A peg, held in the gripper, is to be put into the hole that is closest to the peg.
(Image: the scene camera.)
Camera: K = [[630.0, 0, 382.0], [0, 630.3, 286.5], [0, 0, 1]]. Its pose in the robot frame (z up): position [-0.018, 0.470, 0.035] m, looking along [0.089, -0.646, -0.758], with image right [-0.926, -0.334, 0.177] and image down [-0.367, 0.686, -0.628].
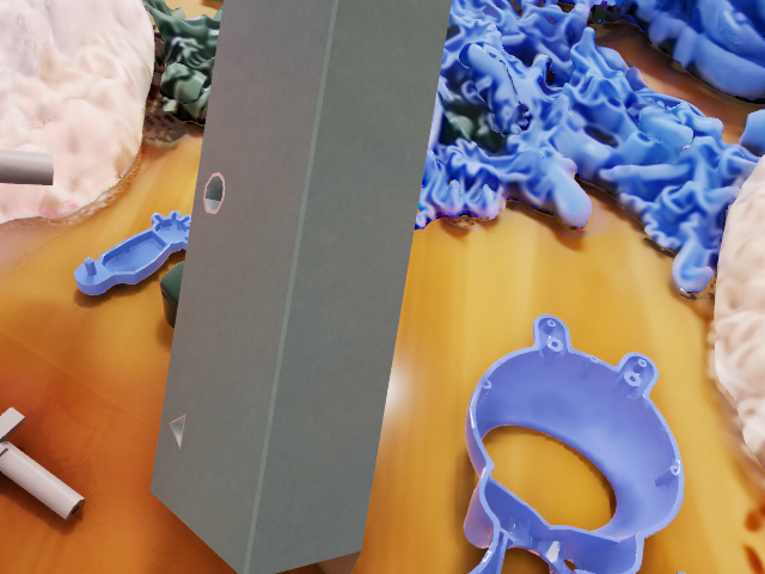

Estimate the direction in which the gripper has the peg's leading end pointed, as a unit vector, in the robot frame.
[-0.72, -0.64, -0.25]
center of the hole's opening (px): (213, 193)
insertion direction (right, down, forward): [0.72, 0.09, 0.68]
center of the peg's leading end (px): (52, 170)

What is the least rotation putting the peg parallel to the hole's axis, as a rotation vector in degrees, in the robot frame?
[8, -9, 2]

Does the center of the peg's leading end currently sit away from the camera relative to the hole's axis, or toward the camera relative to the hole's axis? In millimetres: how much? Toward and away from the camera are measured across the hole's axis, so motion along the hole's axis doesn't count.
1.7 mm away

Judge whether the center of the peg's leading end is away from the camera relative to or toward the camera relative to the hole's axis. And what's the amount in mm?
1.7 mm away

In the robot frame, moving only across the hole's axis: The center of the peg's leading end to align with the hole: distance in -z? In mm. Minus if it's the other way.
-2.4

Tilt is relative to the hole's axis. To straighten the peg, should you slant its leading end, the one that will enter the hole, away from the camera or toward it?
away

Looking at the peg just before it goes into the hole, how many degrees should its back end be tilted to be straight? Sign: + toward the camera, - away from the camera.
+9.3°
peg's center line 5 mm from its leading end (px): (21, 168)
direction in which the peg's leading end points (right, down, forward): [0.84, -0.02, 0.54]
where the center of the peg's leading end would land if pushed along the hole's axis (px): (208, 202)

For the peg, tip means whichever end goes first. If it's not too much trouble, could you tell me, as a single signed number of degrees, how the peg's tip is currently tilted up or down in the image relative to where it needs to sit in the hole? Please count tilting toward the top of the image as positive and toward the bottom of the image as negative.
+8.1°
